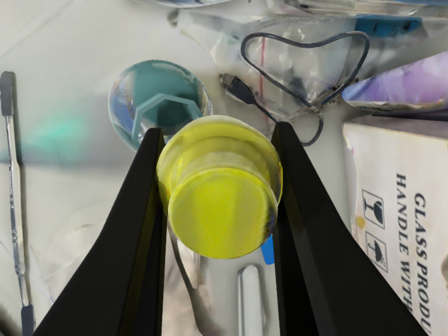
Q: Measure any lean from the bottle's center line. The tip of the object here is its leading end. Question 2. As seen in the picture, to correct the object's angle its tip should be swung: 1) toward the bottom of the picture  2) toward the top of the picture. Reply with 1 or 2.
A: 2
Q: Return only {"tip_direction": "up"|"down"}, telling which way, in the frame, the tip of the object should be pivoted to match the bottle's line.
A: {"tip_direction": "up"}
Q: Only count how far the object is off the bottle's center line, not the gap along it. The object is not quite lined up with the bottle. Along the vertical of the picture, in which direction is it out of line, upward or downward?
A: Downward
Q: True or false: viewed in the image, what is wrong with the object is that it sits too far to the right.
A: True
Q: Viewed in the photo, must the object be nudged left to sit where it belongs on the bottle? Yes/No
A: Yes
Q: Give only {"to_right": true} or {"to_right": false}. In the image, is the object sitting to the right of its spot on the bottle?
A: {"to_right": true}
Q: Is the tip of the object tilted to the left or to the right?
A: The tip is tilted to the right.
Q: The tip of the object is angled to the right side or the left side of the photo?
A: It is angled to the right side.
